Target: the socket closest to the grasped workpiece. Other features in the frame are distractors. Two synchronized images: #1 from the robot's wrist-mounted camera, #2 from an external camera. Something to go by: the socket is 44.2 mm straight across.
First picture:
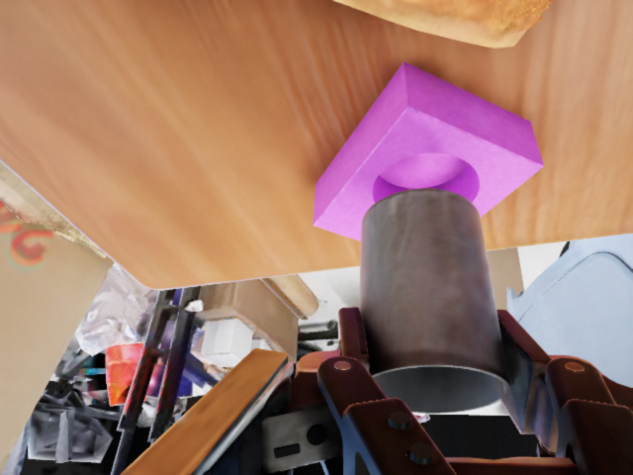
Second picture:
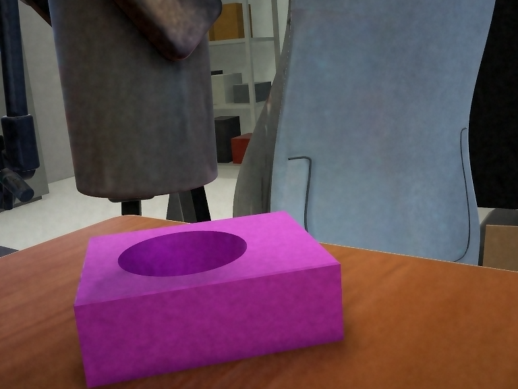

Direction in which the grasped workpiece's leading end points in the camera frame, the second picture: [0.06, 0.97, 0.24]
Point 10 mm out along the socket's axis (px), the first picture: (426, 209)
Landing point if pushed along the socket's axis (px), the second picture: (159, 266)
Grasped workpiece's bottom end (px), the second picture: (149, 181)

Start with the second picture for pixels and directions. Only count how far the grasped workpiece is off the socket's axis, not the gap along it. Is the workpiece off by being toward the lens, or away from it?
Toward the lens, 11.4 mm.

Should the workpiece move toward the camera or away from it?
away
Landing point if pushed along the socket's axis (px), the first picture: (414, 169)
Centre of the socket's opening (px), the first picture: (425, 191)
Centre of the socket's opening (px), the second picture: (183, 251)
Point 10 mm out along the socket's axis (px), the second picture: (180, 223)
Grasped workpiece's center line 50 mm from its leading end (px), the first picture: (429, 355)
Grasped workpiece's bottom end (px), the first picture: (419, 225)
